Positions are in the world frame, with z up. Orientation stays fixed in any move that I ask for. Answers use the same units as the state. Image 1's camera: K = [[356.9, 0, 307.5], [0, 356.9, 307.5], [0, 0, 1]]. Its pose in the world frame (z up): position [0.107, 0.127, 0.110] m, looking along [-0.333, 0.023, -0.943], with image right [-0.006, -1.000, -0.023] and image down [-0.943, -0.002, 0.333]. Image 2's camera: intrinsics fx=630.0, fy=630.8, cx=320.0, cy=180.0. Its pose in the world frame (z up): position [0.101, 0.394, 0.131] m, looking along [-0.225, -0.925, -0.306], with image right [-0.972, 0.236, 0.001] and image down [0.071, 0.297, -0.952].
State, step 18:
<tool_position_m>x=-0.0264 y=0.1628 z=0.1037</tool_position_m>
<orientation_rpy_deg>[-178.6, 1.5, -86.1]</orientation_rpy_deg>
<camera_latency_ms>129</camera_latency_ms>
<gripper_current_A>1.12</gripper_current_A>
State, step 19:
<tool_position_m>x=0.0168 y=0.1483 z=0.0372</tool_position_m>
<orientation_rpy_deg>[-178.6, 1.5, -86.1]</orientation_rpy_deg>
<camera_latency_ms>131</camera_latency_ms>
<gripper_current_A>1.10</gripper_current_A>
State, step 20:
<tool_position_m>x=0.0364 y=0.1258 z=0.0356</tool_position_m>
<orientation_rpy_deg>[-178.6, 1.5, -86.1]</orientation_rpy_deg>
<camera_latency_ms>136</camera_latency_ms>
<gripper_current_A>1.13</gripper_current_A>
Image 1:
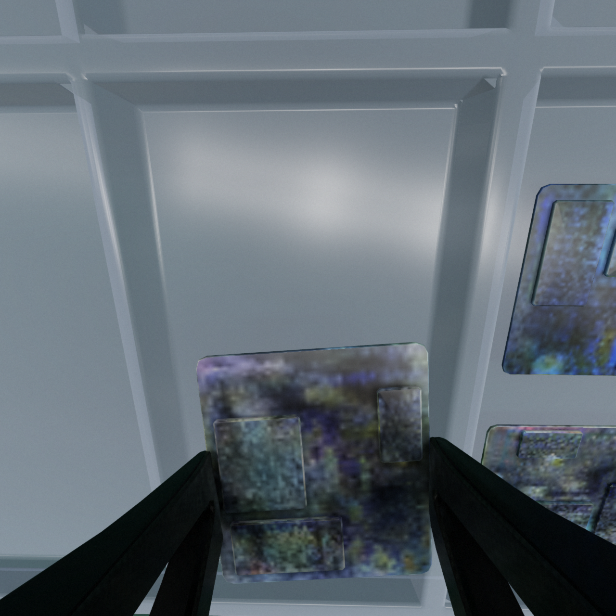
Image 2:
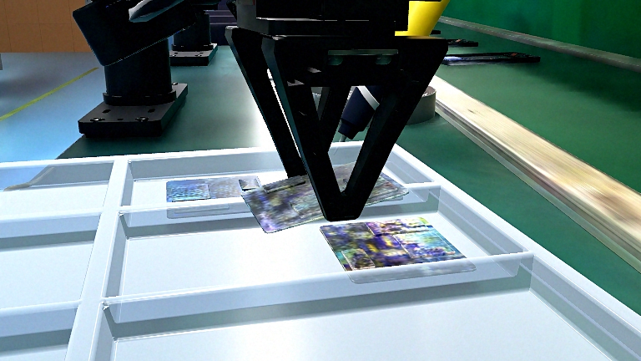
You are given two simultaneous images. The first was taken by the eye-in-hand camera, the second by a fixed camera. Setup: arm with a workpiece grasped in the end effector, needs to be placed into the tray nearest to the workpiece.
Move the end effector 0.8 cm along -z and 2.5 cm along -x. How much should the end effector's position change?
x=-0.0250 y=0.0000 z=-0.0080
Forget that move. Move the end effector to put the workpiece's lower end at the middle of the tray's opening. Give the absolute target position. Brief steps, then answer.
Now at x=0.0364 y=0.1258 z=0.0356
Move by x=0.0075 y=0.0062 z=-0.0145
x: 0.0364 + 0.0075 = 0.0439
y: 0.1258 + 0.0062 = 0.1320
z: 0.0356 - 0.0145 = 0.0211
Answer: x=0.0439 y=0.1320 z=0.0211
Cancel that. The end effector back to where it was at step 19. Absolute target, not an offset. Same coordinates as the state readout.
x=0.0168 y=0.1483 z=0.0372
